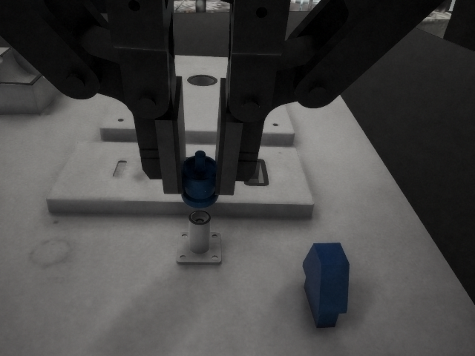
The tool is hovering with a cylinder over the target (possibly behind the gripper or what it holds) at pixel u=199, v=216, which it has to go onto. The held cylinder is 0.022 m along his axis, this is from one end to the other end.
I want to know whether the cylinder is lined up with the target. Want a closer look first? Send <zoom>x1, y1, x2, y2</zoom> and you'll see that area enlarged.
<zoom>150, 140, 270, 260</zoom>
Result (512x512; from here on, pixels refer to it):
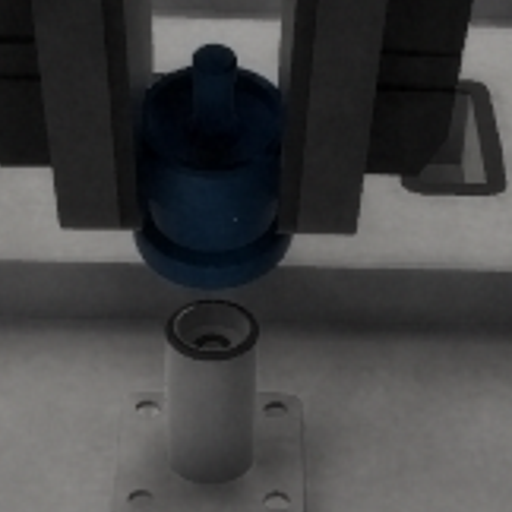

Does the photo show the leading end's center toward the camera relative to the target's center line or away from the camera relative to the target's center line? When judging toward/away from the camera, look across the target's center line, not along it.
Away

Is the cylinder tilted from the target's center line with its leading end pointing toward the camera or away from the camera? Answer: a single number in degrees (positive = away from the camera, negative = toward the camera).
13.7

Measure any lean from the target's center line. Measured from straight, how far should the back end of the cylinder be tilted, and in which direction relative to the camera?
13.7°, away from the camera
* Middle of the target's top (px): [212, 325]
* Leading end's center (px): [213, 231]
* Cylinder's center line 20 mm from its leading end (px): [214, 75]
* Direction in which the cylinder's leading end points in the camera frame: [-0.07, 0.67, 0.74]
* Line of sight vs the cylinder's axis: 39.8°

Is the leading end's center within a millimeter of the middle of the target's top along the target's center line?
No
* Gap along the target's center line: 0.0063 m
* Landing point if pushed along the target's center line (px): [213, 286]
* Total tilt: 13.7°
